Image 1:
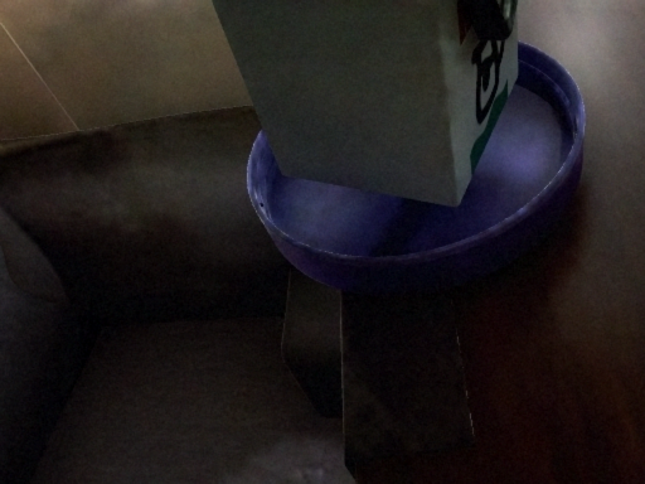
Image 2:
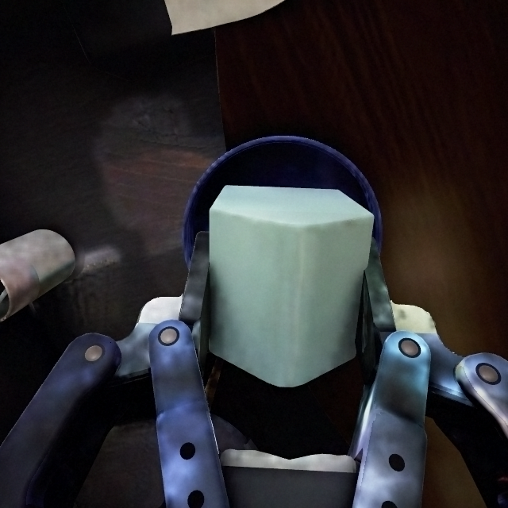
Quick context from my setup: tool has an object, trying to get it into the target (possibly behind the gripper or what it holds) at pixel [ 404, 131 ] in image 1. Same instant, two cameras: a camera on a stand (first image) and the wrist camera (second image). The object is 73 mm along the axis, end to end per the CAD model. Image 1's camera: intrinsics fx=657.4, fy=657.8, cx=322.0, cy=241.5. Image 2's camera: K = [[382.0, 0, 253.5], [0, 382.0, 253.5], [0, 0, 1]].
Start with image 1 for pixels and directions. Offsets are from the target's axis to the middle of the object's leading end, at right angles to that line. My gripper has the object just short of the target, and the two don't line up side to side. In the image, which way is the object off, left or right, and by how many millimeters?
Left, 1 mm
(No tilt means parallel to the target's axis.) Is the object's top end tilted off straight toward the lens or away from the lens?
Toward the lens, 1.8 degrees.
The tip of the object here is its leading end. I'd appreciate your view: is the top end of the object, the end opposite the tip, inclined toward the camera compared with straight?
Yes
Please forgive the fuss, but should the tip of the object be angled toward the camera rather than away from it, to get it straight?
Yes
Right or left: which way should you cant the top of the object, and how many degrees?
Left, 2.6 degrees
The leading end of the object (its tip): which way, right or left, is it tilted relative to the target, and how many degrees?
Left, 2.6°
